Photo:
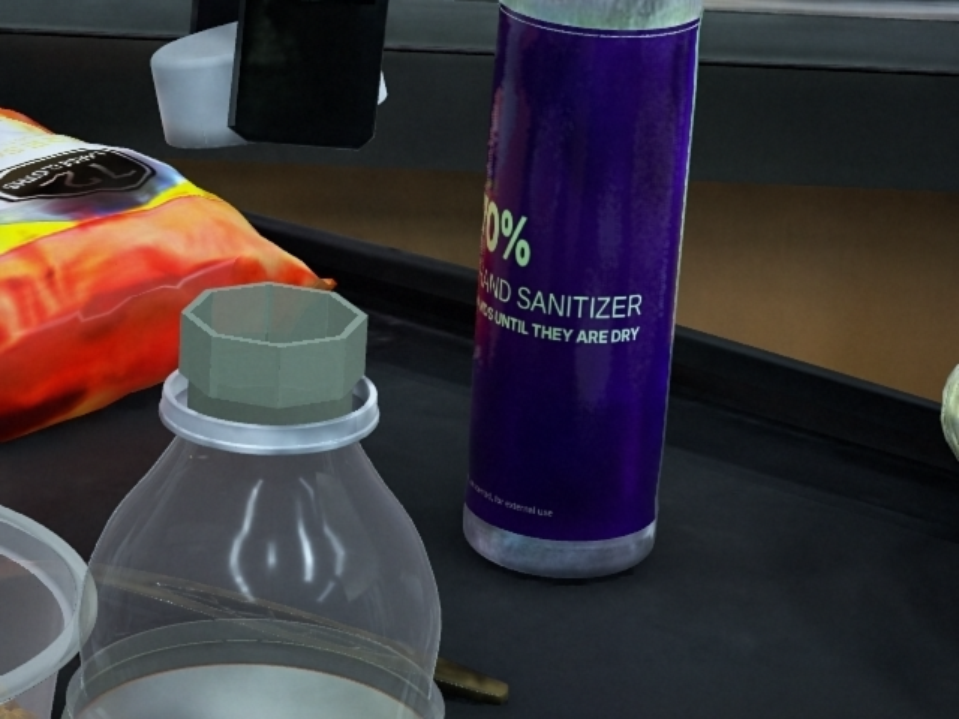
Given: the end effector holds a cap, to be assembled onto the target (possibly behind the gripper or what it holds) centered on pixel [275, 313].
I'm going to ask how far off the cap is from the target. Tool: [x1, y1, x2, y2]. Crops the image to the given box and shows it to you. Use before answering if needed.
[110, 0, 510, 400]
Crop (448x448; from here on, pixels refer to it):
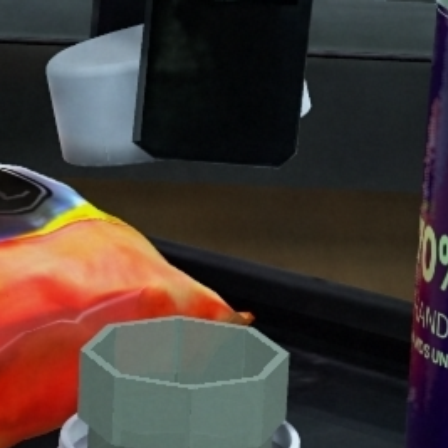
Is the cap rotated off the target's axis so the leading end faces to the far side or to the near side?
Near side
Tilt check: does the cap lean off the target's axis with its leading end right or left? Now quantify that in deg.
15° right
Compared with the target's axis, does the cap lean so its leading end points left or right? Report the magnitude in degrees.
15° right
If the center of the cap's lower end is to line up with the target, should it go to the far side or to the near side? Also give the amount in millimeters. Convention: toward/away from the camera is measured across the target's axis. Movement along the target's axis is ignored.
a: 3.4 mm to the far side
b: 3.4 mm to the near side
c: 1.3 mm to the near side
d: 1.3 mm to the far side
d
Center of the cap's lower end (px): (187, 133)
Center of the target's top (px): (185, 350)
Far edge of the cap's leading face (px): (192, 110)
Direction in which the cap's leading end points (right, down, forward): [0.20, 0.95, 0.25]
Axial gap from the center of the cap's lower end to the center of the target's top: 32.1 mm
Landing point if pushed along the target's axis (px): (177, 353)
